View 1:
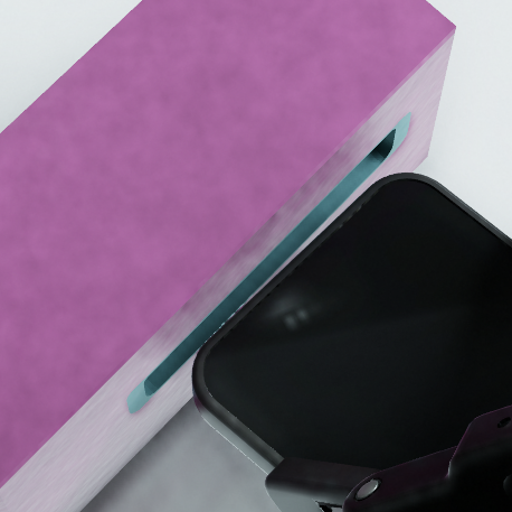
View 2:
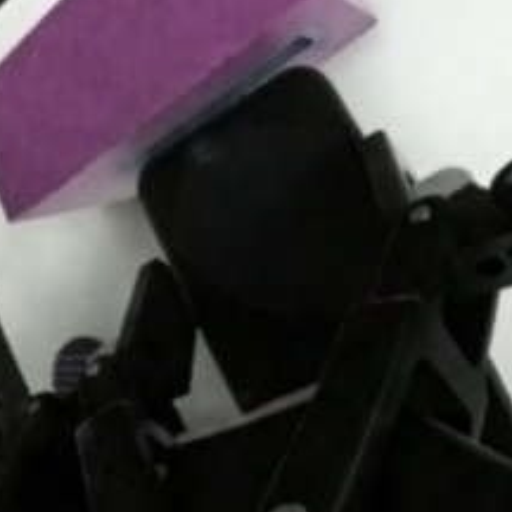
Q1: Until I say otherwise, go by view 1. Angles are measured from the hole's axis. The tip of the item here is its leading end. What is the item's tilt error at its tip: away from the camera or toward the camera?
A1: The tip is off by 6° away from the camera.
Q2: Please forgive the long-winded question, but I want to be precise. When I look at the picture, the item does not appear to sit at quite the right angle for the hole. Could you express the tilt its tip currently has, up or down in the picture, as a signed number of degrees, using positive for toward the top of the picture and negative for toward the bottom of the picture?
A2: -2°
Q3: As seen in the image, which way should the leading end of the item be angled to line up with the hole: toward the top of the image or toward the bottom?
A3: top
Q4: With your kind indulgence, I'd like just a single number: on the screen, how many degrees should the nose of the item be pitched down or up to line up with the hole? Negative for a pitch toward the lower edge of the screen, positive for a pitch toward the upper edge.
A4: +2°
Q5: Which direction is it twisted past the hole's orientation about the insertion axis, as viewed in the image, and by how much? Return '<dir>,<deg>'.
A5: clockwise,7
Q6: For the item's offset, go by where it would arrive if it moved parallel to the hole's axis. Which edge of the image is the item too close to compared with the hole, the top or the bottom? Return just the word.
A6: top
